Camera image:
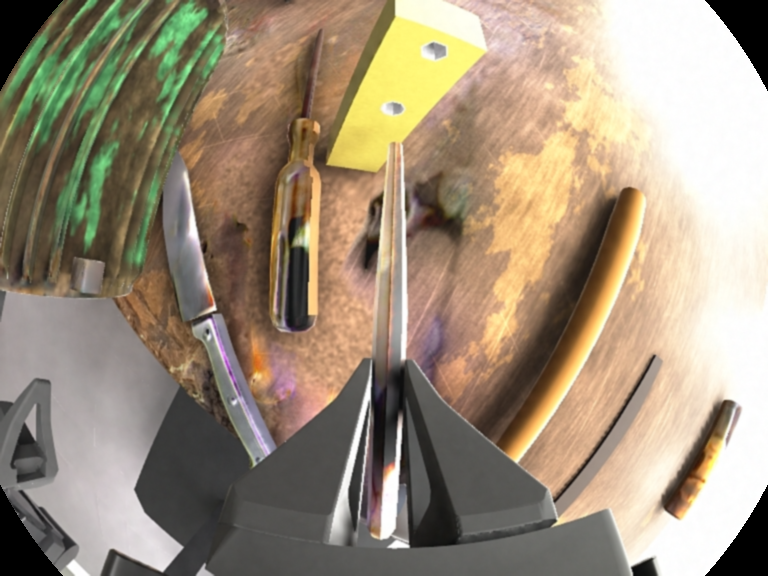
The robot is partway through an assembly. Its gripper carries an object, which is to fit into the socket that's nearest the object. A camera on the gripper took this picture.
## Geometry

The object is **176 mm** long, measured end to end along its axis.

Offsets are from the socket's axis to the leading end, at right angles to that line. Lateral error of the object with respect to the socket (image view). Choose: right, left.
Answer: Right
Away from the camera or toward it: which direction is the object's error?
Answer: Away from the camera.
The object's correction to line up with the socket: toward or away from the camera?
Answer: Toward
